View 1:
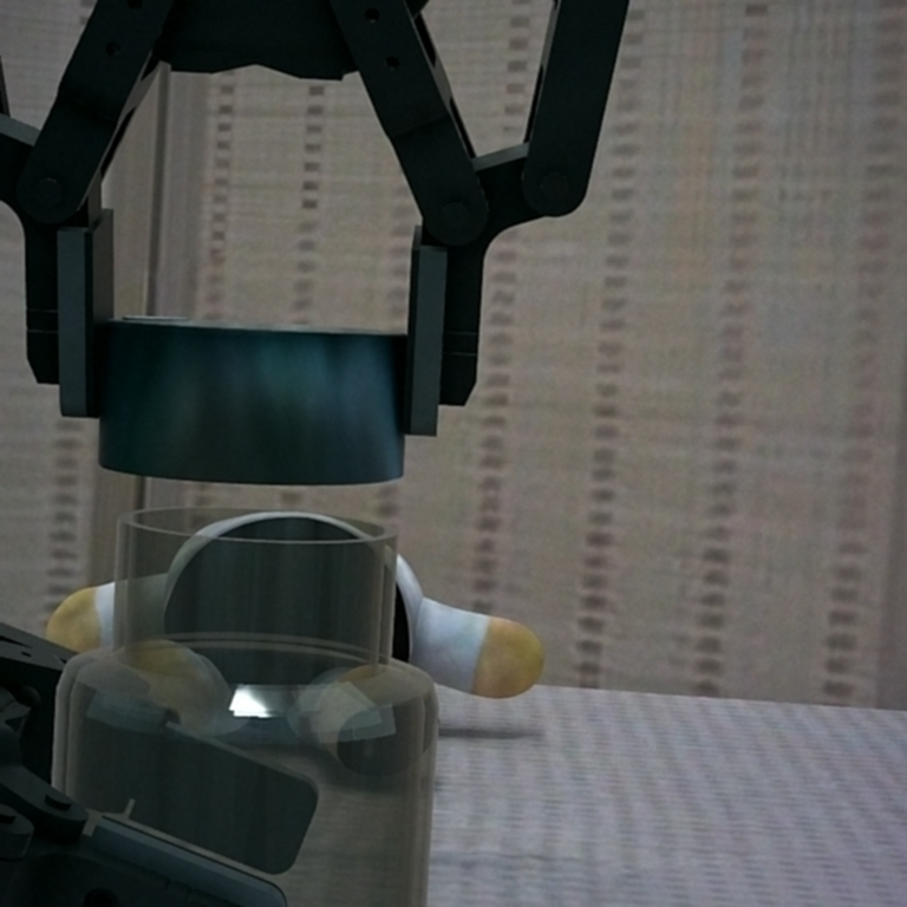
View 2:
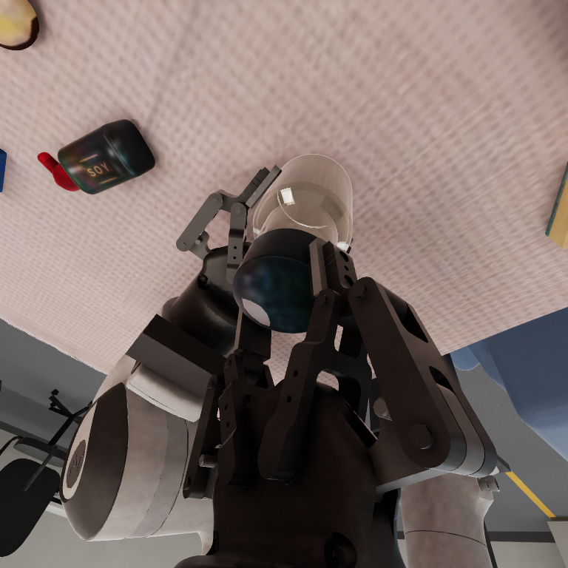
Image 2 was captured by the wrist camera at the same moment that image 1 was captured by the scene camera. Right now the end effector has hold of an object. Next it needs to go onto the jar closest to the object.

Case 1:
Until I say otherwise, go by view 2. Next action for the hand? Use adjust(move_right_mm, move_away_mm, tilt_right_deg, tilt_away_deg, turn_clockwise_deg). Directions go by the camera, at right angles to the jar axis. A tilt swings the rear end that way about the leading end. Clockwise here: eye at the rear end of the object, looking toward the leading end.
adjust(-0.4, -2.5, 0, -1, 0)
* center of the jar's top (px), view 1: [259, 523]
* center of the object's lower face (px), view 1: [251, 469]
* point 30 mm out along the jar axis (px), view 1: [268, 372]
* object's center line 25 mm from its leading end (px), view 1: [257, 342]
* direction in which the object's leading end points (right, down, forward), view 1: [-0.05, 1.00, 0.08]
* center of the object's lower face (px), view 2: [291, 269]
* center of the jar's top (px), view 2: [294, 257]
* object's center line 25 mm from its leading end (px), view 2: [283, 295]
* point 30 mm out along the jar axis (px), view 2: [285, 285]
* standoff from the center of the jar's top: 10.7 mm
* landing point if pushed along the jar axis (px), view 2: [293, 260]
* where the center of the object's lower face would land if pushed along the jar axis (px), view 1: [248, 523]
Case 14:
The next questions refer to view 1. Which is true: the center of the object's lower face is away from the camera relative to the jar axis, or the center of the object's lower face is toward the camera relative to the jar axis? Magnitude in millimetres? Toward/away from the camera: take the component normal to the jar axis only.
toward, 1.3 mm
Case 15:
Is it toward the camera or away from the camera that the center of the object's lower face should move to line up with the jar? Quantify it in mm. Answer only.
away, 1.3 mm
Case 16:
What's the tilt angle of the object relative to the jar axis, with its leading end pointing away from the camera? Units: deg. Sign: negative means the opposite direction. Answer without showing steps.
0.0
